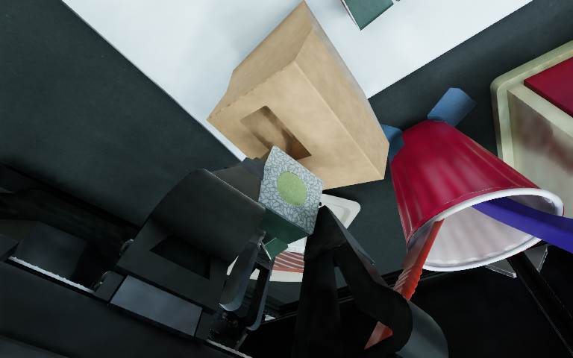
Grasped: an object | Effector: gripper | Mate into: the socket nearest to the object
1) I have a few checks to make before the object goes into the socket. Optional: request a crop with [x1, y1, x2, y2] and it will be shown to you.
[180, 40, 410, 270]
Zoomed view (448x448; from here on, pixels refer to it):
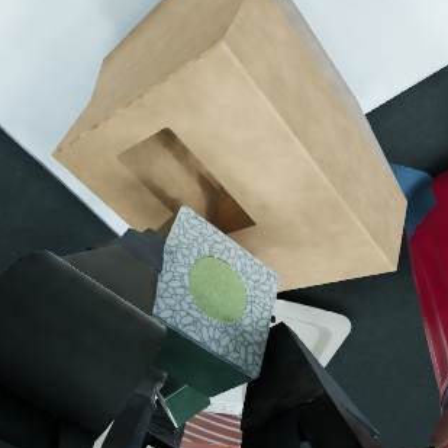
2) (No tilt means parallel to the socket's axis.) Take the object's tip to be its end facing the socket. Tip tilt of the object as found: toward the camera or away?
As found, the tip is tilted 8° away from the camera.
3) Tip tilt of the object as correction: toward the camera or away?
As correction, the tip should be tilted 8° toward the camera.
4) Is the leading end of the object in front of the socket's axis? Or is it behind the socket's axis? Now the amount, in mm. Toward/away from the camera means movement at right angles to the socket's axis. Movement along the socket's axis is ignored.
6.0 mm behind
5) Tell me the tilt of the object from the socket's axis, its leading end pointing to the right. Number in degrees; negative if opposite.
-1
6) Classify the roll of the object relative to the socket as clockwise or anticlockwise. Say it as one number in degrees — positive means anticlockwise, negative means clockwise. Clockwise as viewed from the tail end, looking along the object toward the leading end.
14
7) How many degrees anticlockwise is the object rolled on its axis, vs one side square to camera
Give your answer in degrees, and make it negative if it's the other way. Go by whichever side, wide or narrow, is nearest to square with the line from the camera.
-23
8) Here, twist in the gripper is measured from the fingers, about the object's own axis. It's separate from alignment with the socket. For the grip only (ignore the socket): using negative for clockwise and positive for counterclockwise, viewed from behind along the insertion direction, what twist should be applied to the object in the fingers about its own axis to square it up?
-2°
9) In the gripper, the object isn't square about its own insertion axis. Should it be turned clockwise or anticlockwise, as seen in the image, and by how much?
clockwise, 2°
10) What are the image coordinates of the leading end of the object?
[213, 255]
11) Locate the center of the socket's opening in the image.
[186, 190]
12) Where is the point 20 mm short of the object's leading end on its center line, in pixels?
[194, 307]
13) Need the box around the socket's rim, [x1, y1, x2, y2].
[114, 126, 258, 241]
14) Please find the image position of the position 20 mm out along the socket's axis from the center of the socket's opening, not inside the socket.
[162, 241]
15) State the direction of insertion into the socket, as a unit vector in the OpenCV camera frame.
[0.32, -0.79, 0.53]
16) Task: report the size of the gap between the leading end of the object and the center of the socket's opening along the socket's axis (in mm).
13.4
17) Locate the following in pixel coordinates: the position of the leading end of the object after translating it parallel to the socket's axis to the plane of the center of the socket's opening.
[227, 222]
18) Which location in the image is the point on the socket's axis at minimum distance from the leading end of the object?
[170, 223]
